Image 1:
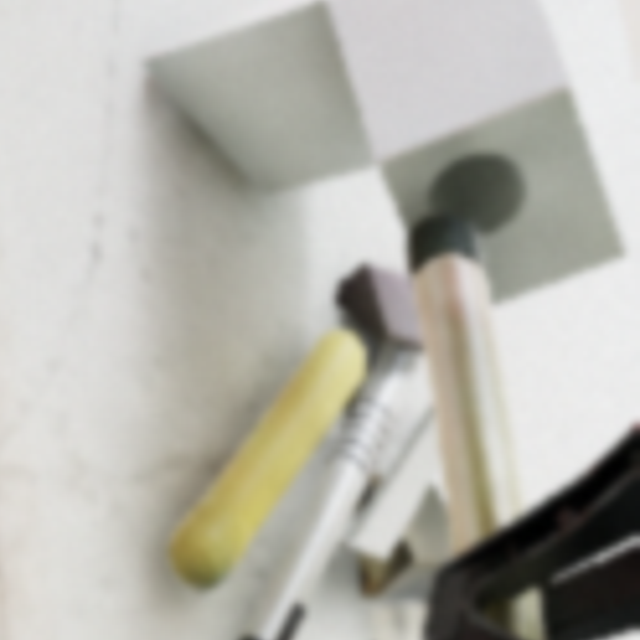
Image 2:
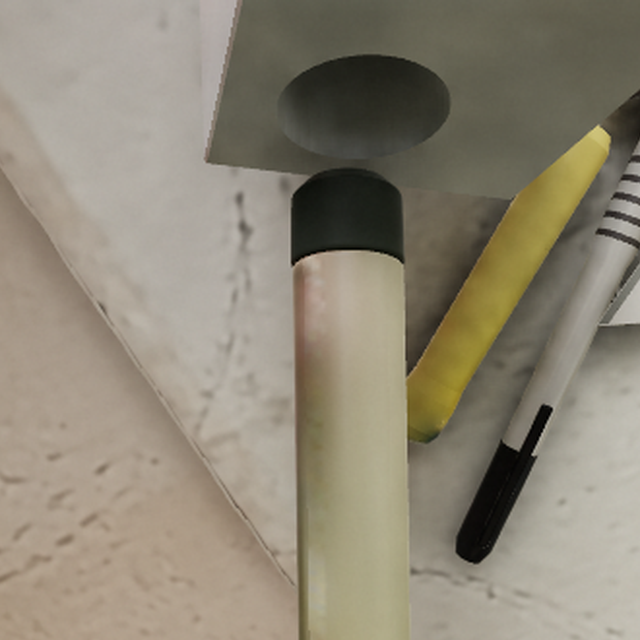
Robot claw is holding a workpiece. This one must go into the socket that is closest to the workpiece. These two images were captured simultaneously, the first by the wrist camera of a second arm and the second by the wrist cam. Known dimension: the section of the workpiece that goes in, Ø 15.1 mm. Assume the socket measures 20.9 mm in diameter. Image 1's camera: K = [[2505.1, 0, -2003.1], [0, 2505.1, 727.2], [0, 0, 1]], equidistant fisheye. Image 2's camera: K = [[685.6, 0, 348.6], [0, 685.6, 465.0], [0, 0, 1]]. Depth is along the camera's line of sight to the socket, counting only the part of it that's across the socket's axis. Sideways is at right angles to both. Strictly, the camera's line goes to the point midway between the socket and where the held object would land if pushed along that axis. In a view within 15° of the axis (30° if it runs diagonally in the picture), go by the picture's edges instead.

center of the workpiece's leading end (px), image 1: (438, 233)
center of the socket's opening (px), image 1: (476, 195)
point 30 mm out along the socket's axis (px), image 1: (514, 328)
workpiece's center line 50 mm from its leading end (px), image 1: (480, 467)
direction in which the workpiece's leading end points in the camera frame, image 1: [0.38, -0.86, 0.35]
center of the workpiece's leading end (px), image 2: (346, 185)
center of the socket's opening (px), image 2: (363, 113)
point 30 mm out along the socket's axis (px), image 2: (374, 358)
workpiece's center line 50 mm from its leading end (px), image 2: (352, 560)
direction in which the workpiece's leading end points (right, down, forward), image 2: [-0.02, -1.00, 0.02]
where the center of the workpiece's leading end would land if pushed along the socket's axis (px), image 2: (345, 155)
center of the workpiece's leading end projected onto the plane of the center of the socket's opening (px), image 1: (433, 215)
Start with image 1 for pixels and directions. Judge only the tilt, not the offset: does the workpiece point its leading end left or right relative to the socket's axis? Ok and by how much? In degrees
right, 4 degrees
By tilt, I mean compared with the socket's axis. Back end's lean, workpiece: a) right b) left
b
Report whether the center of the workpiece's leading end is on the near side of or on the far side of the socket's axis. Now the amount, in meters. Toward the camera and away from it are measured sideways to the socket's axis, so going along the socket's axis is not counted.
far side, 0.0015 m
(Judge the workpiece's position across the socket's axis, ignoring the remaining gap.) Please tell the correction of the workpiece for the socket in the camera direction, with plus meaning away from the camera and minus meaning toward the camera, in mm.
-1.5 mm
